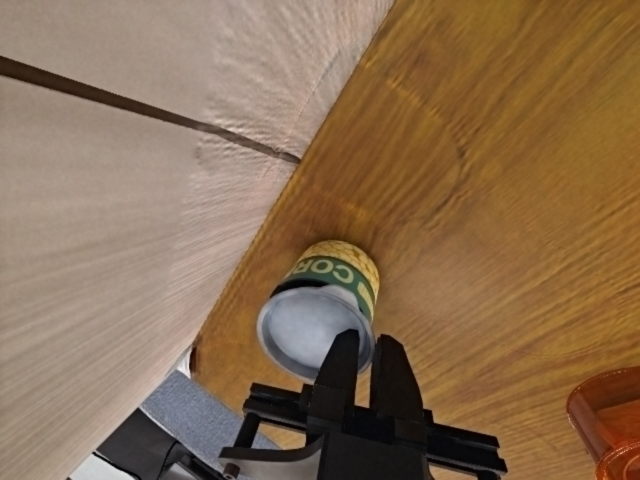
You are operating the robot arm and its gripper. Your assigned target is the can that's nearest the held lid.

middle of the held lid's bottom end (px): [316, 329]
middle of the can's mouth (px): [315, 324]
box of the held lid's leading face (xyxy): [268, 286, 368, 367]
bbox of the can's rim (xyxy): [269, 280, 366, 362]
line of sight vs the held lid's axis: 44°
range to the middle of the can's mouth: 16.6 cm
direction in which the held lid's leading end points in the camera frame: [0.20, -0.39, 0.90]
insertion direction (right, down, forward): [0.30, -0.40, 0.86]
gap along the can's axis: 6.3 mm
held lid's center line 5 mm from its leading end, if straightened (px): [313, 336]
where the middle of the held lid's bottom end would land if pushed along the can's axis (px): [320, 322]

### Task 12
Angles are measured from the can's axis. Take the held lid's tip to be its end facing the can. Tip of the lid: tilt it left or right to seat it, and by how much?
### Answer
Right by 5°

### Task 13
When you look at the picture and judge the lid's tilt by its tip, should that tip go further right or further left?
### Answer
The tip should go further right.

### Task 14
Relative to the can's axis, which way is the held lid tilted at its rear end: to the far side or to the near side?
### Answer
near side

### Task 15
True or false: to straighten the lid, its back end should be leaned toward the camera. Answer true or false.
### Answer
false

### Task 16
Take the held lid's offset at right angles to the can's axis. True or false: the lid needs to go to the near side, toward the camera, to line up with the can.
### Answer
False

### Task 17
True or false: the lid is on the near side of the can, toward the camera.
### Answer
True
